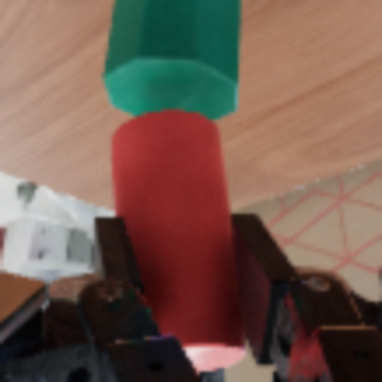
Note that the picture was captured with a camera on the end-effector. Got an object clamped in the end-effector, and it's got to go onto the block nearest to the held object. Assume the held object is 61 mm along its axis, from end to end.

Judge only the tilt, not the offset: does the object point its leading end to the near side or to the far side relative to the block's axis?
far side
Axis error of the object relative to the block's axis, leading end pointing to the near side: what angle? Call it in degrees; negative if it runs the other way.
-5
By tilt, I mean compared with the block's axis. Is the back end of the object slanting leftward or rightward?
It slants rightward.
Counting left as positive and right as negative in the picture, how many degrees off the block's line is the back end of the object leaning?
-9°
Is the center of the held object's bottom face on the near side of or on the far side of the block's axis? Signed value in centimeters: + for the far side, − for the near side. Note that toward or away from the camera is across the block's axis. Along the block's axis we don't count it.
-0.15
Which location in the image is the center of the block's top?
[171, 96]
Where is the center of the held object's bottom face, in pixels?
[165, 139]
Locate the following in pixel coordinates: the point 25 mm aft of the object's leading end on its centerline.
[173, 223]
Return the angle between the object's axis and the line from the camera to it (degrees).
59°
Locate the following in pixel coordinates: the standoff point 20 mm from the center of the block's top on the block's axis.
[166, 160]
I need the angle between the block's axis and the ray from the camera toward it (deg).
60°
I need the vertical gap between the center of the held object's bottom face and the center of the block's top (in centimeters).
1.43 cm
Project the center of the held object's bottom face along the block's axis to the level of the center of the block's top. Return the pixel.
[169, 93]
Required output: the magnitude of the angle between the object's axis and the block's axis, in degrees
10°
